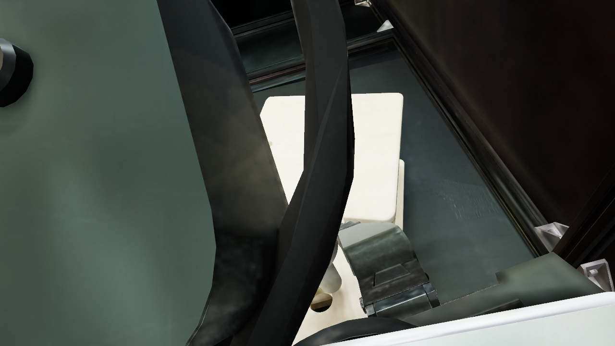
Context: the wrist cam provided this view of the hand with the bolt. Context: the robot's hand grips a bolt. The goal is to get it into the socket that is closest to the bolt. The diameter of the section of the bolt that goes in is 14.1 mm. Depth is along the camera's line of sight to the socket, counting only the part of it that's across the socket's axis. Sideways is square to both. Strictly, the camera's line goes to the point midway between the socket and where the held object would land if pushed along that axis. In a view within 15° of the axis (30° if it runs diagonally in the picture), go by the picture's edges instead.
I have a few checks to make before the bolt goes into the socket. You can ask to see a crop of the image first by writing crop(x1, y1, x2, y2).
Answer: crop(300, 230, 400, 330)
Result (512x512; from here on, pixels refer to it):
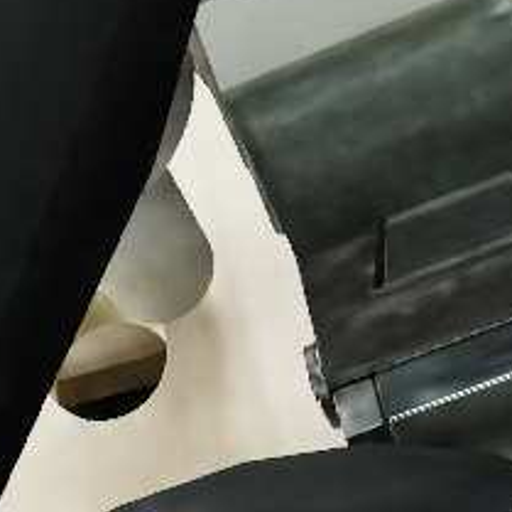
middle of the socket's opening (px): (102, 353)
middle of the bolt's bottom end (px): (160, 269)
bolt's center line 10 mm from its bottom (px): (136, 236)
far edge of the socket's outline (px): (76, 295)
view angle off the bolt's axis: 27 deg
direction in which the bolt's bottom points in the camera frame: [0.33, 0.61, 0.72]
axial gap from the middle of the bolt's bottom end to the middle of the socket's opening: 1.10 cm
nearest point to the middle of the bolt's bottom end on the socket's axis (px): (85, 321)
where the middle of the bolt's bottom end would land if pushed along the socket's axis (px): (174, 302)
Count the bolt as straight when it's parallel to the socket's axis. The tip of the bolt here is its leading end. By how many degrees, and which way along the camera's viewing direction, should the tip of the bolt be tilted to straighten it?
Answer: 4° away from the camera
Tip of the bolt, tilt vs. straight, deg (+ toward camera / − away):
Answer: 4°
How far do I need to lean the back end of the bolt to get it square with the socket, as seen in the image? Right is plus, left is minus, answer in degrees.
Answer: 6°
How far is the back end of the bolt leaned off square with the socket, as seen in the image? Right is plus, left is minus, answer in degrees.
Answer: -6°
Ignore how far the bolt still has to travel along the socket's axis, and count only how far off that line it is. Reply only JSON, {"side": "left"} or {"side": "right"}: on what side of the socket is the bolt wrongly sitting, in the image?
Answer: {"side": "right"}
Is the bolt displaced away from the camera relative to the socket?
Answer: Yes
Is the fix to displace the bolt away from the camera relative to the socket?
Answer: No
